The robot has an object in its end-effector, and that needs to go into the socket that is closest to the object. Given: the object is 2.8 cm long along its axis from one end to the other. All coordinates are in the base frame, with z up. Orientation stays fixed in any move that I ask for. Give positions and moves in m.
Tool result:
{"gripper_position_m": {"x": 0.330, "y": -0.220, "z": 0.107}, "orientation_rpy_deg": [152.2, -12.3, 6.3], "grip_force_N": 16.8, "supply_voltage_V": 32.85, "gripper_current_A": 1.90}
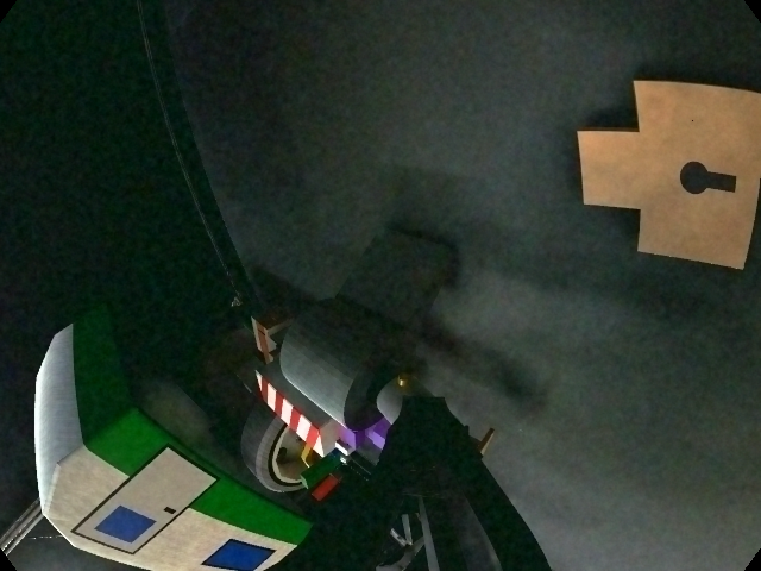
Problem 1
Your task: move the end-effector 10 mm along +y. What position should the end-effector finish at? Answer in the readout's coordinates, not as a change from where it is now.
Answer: {"x": 0.330, "y": -0.210, "z": 0.107}
